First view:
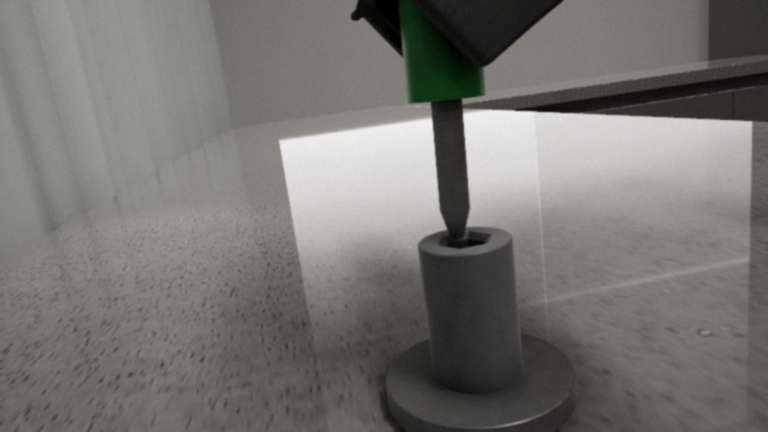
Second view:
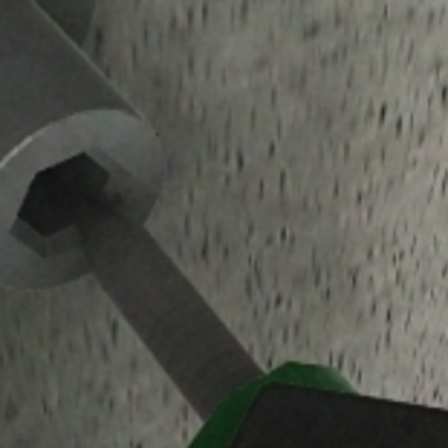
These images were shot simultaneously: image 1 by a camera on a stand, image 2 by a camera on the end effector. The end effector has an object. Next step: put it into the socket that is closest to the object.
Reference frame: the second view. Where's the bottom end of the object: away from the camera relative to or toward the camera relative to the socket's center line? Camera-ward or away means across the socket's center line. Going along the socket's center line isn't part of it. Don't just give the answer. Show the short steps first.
The second view: leading end at (86, 209), socket at (71, 203)
The first view: leading end at (457, 237), socket at (464, 239)
Let g be the gap along the axis, d the offset away from the second view's camera, and s the offset to the right in the second view
s ≈ 0.7 mm
In the second view it looks 1.3 mm out along the axis: 0.76 g + 0.65 d = 1.3
In the first view it looks -1.6 mm across the axis (right is positive): -0.67 d - 0.74 s = -1.6
Solving: g = 0.3 mm, d = 1.6 mm
=> away
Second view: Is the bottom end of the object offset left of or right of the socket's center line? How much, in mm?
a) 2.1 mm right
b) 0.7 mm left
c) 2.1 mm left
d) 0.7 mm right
d
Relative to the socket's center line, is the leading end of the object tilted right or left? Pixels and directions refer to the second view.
right
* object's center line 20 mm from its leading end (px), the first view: (450, 153)
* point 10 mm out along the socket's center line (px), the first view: (460, 198)
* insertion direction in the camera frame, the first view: [0.13, 0.96, 0.23]
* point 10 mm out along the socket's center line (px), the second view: (124, 265)
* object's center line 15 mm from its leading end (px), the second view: (162, 306)
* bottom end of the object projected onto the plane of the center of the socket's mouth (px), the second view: (84, 207)
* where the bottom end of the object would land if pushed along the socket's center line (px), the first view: (457, 239)
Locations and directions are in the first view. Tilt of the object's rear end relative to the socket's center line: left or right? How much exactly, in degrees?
1° right
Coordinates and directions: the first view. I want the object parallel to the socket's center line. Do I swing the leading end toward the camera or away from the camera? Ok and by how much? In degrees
1° away
